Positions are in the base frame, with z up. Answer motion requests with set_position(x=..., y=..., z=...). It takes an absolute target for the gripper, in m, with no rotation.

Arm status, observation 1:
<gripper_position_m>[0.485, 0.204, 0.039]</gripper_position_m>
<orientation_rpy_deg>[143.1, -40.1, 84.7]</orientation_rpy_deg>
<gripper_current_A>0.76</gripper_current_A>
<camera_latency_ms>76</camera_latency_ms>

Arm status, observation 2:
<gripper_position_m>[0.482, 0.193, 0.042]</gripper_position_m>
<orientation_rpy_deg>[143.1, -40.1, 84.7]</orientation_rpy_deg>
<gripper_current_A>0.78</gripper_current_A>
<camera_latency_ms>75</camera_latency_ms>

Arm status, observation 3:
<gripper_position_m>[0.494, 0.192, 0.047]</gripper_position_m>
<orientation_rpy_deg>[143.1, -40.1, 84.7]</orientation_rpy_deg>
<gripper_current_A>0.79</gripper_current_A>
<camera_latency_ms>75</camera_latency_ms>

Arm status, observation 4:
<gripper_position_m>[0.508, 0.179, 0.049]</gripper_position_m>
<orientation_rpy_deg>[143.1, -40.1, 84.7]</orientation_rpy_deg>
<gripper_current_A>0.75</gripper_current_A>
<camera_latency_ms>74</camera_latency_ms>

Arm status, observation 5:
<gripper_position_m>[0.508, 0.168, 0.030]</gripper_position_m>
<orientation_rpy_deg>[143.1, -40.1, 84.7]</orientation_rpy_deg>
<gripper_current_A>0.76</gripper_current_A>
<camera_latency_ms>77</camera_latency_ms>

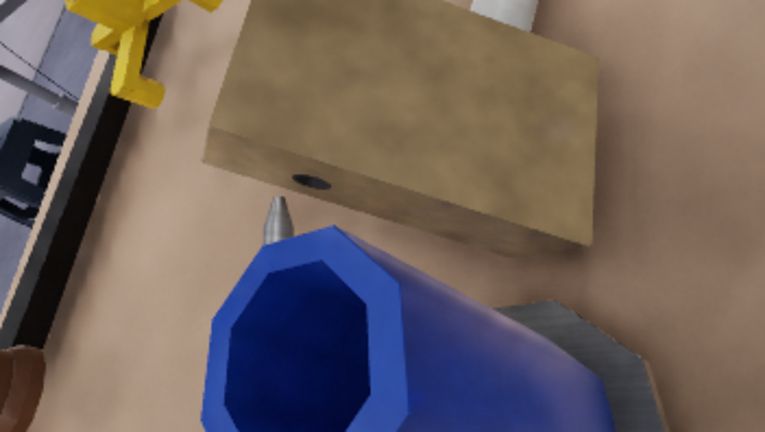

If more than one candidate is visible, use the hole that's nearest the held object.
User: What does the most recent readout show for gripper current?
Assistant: 0.76 A

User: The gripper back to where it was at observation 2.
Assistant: set_position(x=0.482, y=0.193, z=0.042)
